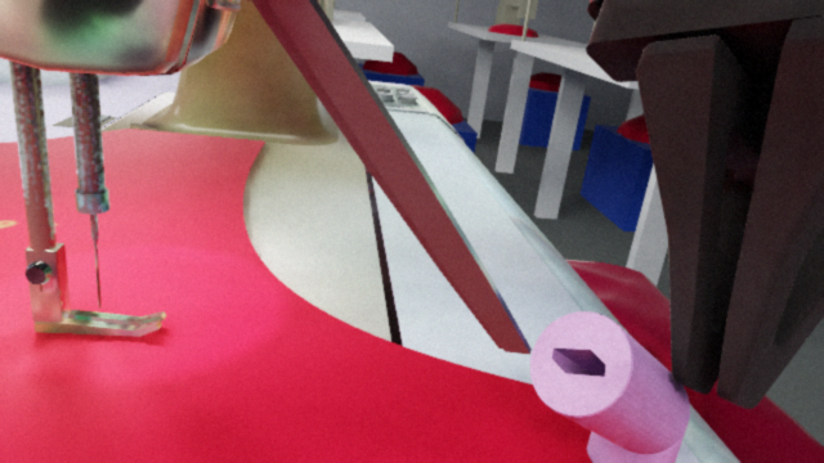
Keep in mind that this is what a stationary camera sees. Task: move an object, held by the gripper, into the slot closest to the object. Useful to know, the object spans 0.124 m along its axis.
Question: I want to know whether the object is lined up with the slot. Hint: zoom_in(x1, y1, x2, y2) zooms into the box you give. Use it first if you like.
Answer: zoom_in(340, 143, 660, 463)
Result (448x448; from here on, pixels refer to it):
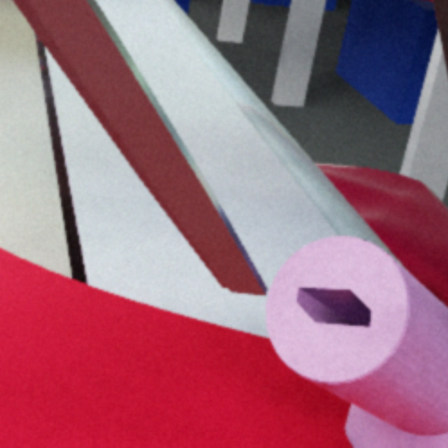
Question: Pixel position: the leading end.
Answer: (245, 289)
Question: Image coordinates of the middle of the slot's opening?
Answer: (332, 306)
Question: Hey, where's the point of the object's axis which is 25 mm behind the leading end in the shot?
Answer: (172, 180)
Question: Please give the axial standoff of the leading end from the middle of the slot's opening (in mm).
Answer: 23.7
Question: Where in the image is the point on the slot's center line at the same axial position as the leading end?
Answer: (259, 254)
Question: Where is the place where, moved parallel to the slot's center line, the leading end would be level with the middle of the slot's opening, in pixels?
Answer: (320, 337)
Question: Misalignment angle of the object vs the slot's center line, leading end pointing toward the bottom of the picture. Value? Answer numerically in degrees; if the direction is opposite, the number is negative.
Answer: 10
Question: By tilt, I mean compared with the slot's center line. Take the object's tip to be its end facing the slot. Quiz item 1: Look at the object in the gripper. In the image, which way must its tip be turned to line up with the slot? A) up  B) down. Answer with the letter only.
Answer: A
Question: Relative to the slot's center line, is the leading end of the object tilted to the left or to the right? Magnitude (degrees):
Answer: 10 degrees left
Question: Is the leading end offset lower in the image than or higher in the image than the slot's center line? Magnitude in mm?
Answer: 4.3 mm lower
